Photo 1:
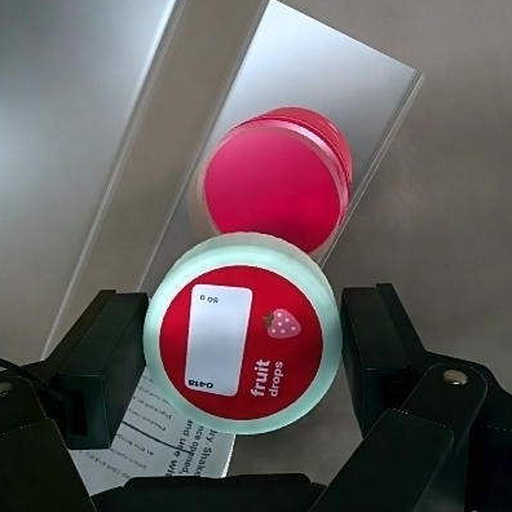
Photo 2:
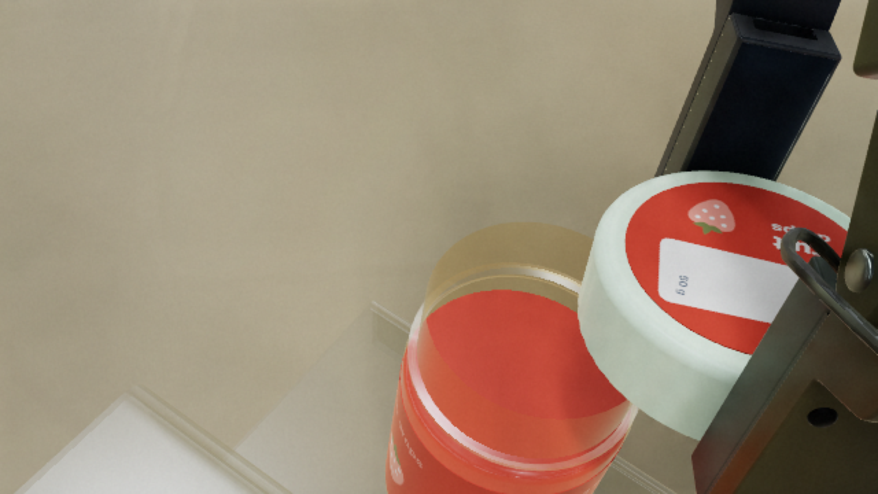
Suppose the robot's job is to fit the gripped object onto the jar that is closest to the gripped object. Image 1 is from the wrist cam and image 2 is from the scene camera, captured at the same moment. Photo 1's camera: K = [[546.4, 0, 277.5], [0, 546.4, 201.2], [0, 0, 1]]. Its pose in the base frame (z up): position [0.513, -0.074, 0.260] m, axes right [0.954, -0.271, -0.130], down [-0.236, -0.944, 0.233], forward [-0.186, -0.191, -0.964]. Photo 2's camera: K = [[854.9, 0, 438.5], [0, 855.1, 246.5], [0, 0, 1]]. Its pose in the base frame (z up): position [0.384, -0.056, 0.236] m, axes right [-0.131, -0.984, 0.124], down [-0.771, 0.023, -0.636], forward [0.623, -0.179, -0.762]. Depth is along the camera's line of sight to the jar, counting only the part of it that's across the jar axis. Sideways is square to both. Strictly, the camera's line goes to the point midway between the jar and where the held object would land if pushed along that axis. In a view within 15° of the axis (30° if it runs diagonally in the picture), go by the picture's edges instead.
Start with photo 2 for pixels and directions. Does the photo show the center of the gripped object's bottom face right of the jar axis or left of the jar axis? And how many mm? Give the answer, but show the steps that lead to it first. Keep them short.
Leading end at (724, 330), jar at (543, 311)
Gap along the axis ≈ 9.5 mm
Pushed straight on, it lands at (705, 357)
Its miss has a component of 165.6 px right
Scale that way ≈ 5.22 px/mm
Offset = 165.6 / 5.22 = 31.7 mm
Answer: right, 31.7 mm
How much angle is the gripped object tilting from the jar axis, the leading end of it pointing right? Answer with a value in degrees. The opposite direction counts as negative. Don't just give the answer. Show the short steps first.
Leading end at (724, 330)
10 mm back along its center line: (740, 292)
If it were straight, that would be at (745, 298)
The difference has a component of 6.8 px left
At about 5.88 px/mm, that's 6.8 / 5.88 = 1.2 mm
Its rear end leans asin(1.2 / 10) = 7° that way, so its leading end points right
Answer: 7
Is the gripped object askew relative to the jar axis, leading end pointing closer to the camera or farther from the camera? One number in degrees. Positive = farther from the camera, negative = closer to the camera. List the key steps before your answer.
If it were straight, the gripped object would be seen about 42° from end-on
It's seen about 47° from end-on
Its rear end leans 47 - 42 = 5° farther from the camera, so its leading end points closer to the camera
Answer: -5
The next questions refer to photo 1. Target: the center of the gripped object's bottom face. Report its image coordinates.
(246, 320)
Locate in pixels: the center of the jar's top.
(262, 209)
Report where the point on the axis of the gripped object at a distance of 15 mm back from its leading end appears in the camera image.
(242, 341)
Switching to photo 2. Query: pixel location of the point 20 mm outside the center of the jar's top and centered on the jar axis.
(567, 247)
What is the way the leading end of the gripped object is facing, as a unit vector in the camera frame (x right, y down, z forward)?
[-0.07, 0.74, 0.67]
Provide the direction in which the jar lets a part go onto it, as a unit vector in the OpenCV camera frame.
[-0.12, 0.64, 0.76]
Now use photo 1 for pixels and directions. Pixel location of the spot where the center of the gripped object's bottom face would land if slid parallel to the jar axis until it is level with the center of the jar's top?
(251, 307)
